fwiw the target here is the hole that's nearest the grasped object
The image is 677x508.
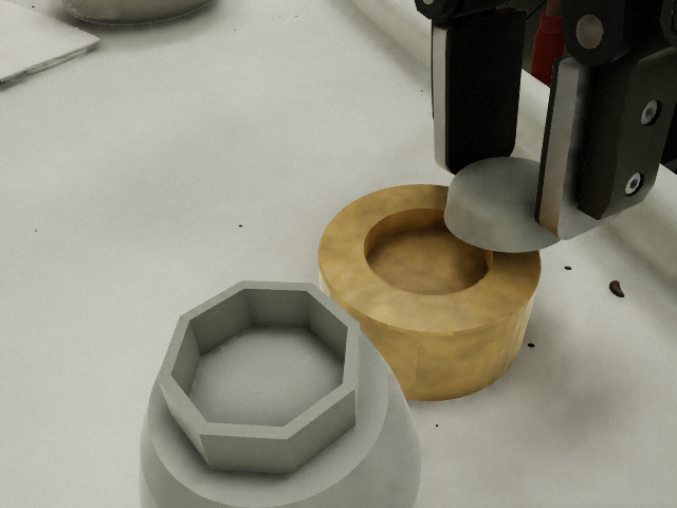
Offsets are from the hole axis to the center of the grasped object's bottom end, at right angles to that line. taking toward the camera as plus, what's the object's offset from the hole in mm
-10.4 mm
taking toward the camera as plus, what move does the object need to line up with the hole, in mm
+10.4 mm
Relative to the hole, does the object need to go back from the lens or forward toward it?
Forward toward the lens, 10.4 mm.
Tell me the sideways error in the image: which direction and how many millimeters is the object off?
Right, 17.3 mm
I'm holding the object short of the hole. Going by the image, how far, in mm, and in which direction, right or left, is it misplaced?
17.3 mm, right
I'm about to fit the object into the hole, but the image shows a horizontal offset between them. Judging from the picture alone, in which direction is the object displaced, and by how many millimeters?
Right, 17.3 mm.
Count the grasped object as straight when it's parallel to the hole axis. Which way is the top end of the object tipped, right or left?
It's tipped left.
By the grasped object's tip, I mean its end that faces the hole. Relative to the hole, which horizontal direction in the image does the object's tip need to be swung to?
Left
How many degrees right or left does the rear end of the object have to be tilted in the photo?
5° right.
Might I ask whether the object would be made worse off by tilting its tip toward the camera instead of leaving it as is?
Yes
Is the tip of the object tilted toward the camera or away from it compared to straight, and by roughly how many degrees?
Toward the camera, 6°
